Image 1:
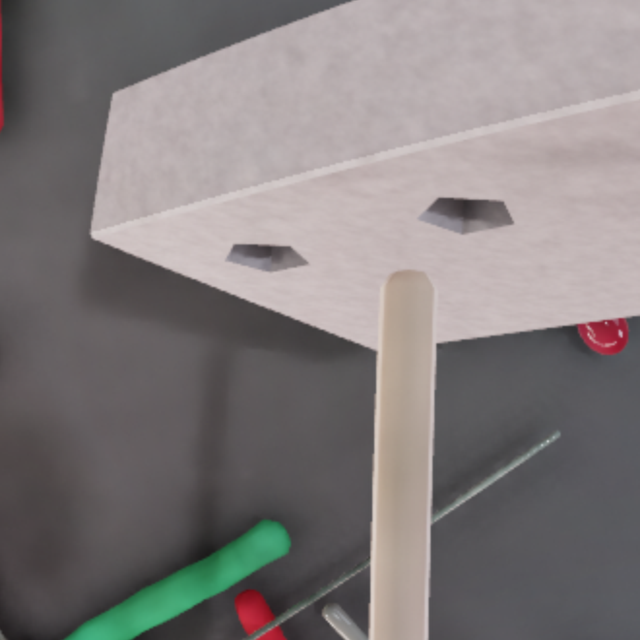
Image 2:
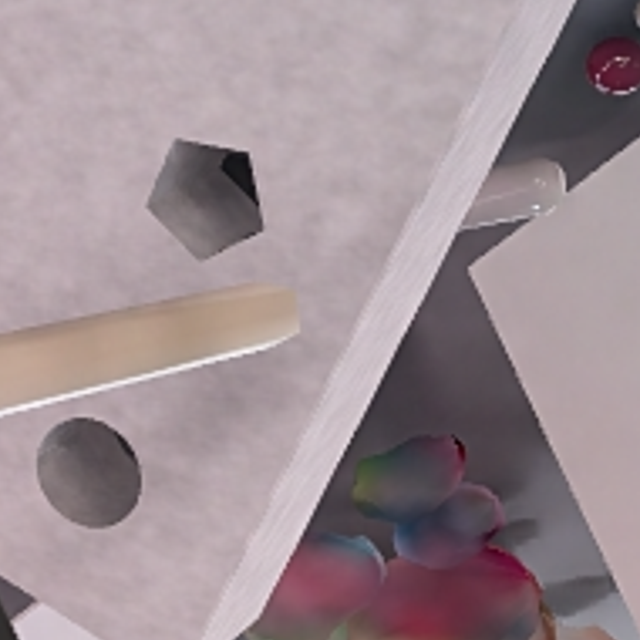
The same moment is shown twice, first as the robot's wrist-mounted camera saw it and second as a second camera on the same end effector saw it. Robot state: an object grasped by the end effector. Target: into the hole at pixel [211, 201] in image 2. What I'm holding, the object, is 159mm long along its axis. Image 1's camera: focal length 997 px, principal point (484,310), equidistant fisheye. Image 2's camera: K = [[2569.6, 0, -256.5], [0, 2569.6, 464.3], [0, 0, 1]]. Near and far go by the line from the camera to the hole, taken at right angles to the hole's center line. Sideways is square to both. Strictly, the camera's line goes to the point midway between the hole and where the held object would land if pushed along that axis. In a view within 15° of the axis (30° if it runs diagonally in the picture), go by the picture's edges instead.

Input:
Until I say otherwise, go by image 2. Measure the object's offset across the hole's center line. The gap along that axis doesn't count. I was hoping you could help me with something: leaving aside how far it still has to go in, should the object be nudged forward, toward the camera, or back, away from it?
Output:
back

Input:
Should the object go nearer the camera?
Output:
No

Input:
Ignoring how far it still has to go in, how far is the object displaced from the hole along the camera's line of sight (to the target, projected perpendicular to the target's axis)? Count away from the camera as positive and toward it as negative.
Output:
-4.7 mm

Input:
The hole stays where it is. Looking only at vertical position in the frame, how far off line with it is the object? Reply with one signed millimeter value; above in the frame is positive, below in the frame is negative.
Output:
-9.4 mm

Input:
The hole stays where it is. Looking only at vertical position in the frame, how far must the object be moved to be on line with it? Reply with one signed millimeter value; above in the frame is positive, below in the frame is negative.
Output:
+9.4 mm

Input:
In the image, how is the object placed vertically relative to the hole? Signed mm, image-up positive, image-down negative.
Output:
-9.4 mm

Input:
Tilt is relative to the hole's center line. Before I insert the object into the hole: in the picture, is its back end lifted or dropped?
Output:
Lifted
